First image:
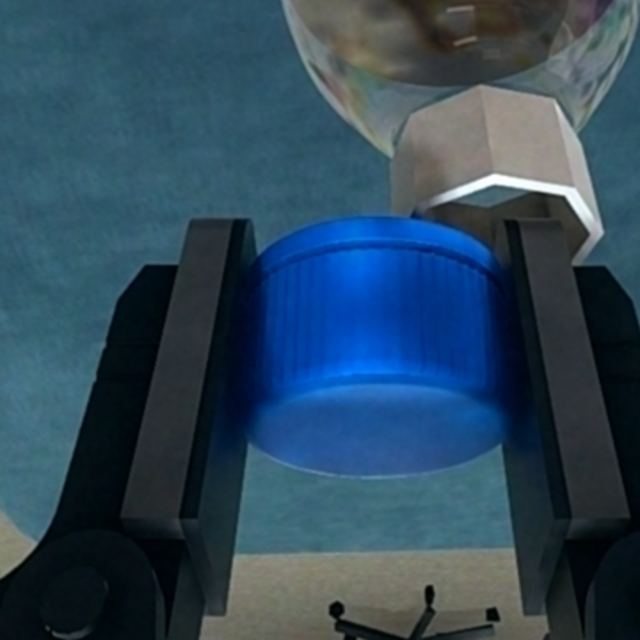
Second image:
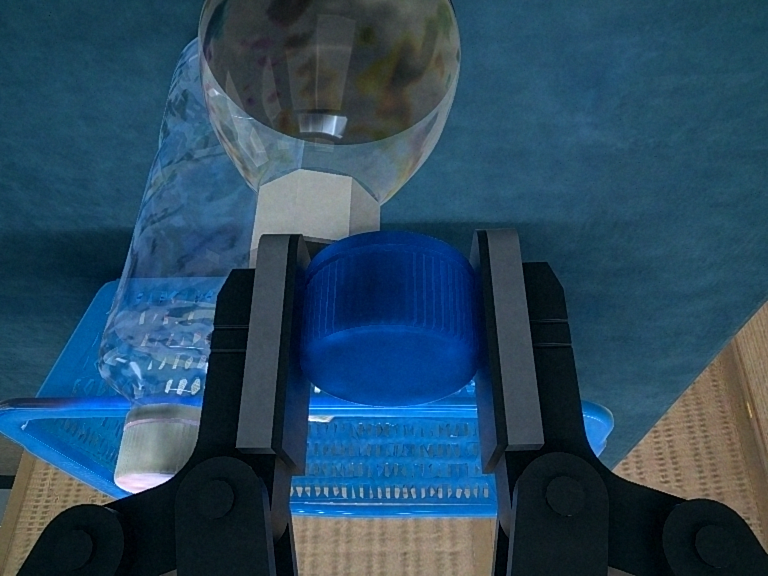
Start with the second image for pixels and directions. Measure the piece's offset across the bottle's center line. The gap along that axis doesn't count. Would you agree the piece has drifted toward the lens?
Yes
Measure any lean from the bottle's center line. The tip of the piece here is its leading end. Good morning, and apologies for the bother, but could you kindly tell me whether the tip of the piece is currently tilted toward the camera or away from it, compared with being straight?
Away
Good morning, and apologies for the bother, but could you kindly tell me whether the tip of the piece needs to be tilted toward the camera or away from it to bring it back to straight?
Toward
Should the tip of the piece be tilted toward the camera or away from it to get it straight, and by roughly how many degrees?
Toward the camera, 4°
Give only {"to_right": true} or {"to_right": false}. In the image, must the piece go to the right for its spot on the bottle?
{"to_right": false}
